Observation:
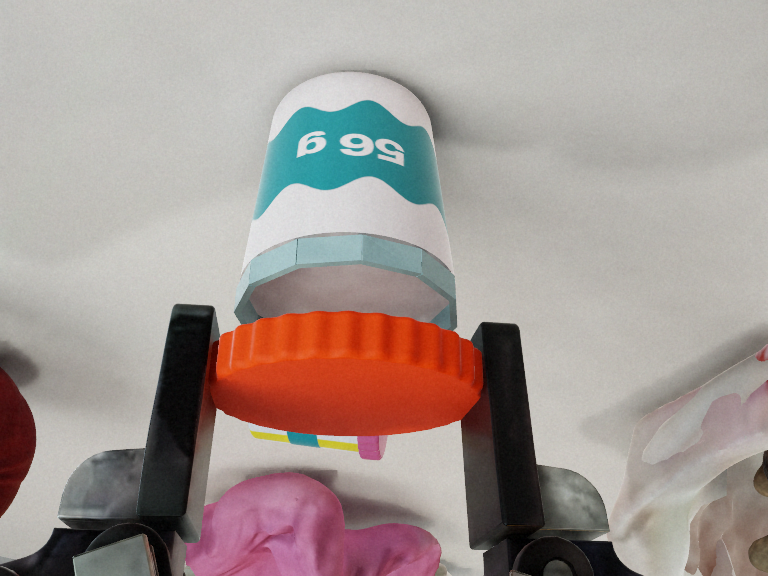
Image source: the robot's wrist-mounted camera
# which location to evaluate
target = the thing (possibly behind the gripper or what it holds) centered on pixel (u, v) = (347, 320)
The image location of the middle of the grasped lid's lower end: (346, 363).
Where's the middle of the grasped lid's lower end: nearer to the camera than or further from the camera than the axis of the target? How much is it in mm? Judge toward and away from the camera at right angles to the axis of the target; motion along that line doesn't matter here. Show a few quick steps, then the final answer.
Leading end at (346, 363), target at (347, 320)
Gap along the axis ≈ 12.1 mm
Pushed straight on, it lands at (348, 308)
Its miss has a component of 12.4 px nearer to the camera
Scale that way ≈ 2.34 px/mm
Offset = 12.4 / 2.34 = 5.3 mm
Answer: 5.3 mm nearer
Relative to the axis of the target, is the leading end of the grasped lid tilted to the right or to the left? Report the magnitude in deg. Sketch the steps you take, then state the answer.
Leading end at (346, 363)
10 mm back along its center line: (345, 415)
If it were straight, that would be at (345, 413)
The difference has a component of 0.4 px to the left
At about 5.46 px/mm, that's 0.4 / 5.46 = 0.1 mm
Its rear end leans asin(0.1 / 10) = 1° that way, so its leading end points to the right
Answer: 1 degree right
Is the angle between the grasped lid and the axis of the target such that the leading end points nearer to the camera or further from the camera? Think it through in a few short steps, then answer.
If it were straight, the grasped lid would be seen about 66° from end-on
It's seen about 71° from end-on
Its rear end leans 71 - 66 = 5° further from the camera, so its leading end points nearer to the camera
Answer: nearer
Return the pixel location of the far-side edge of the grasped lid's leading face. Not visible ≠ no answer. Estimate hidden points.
(345, 402)
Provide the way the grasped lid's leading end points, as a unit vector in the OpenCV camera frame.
[0.01, -0.90, 0.43]
